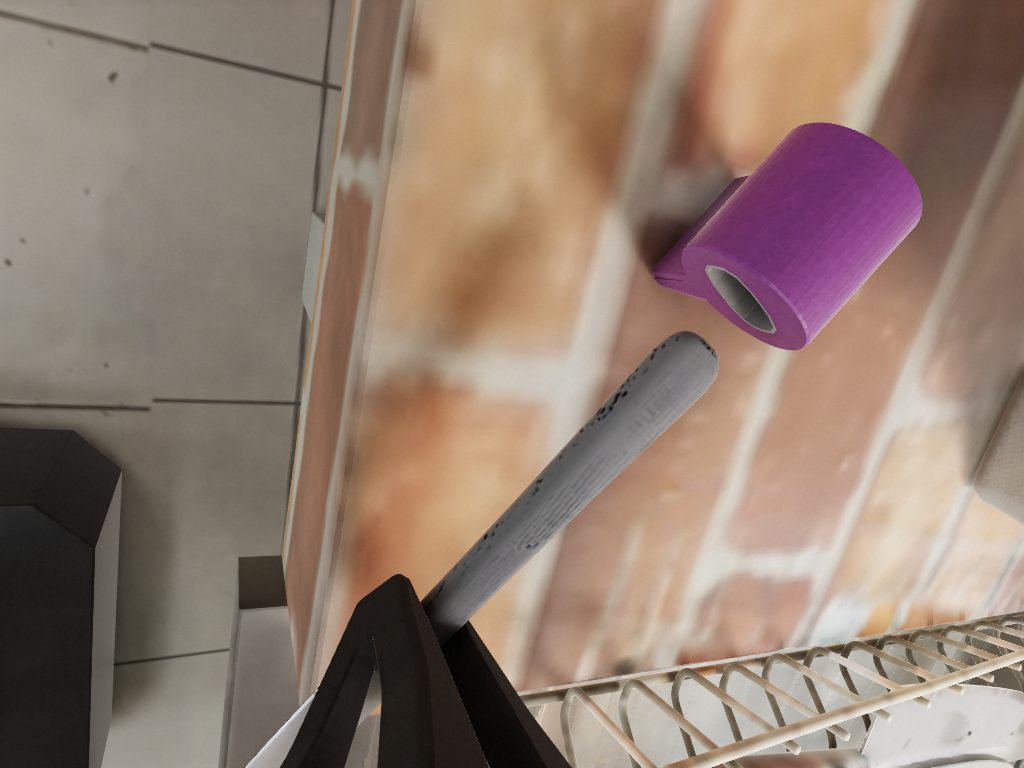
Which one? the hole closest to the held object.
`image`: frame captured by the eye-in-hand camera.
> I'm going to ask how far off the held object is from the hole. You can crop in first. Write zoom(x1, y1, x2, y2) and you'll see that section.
zoom(530, 190, 850, 510)
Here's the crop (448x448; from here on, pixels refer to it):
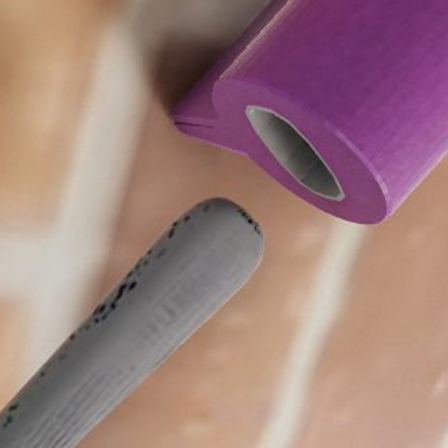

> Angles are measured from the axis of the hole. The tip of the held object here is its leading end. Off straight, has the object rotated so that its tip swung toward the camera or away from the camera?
Toward the camera

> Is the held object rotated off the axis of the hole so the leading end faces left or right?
right

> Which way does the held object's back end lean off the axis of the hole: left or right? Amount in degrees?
2° left

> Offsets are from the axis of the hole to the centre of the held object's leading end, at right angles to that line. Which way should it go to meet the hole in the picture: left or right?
Left

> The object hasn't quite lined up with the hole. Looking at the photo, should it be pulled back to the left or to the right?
It should be pulled back to the left.

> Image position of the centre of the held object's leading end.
(246,214)

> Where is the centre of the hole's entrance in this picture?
(294,154)

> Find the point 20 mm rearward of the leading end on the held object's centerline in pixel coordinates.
(151,311)

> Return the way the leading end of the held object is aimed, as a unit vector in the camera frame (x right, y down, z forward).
[0.68, -0.72, -0.12]

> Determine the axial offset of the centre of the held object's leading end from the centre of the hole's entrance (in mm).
11

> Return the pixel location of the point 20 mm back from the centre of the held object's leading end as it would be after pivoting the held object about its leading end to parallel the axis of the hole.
(156,314)

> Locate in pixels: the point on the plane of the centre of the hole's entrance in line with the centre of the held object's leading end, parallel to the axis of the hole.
(298,157)

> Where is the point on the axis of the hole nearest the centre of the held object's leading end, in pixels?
(243,211)
